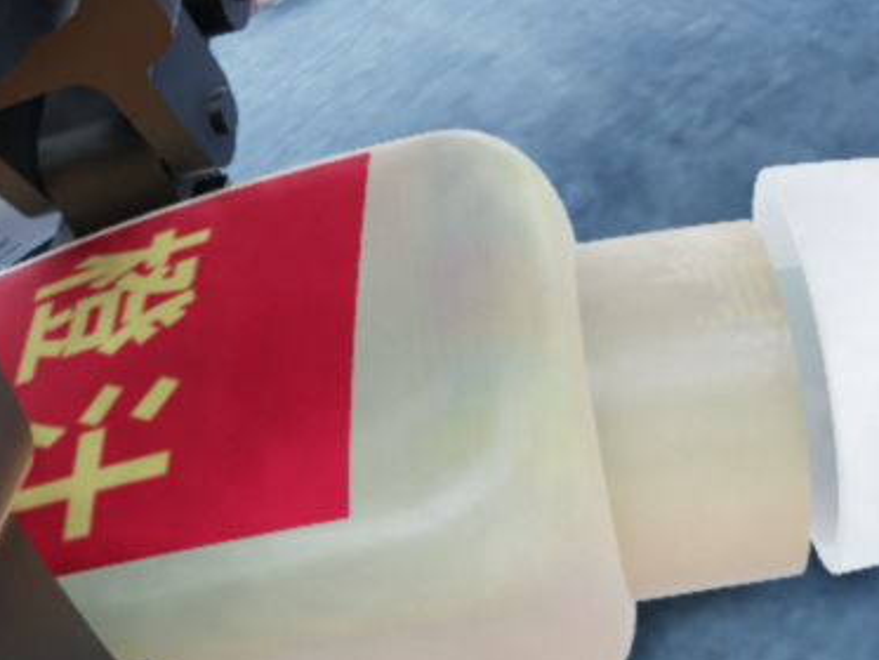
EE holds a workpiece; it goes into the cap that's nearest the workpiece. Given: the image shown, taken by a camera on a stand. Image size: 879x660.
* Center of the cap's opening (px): [794, 372]
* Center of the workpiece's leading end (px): [769, 397]
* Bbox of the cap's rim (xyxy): [756, 188, 839, 552]
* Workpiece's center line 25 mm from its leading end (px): [516, 438]
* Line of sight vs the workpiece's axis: 81.5°
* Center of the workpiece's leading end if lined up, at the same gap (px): [767, 376]
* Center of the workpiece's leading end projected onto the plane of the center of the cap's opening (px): [795, 393]
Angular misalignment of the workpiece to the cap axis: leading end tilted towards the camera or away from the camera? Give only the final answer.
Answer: Away
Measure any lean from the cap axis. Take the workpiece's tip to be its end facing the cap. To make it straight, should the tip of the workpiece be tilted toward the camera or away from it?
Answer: The tip should be tilted 2.4° toward the camera.
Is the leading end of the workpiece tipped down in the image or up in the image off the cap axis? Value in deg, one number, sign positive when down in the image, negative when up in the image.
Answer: 1.5
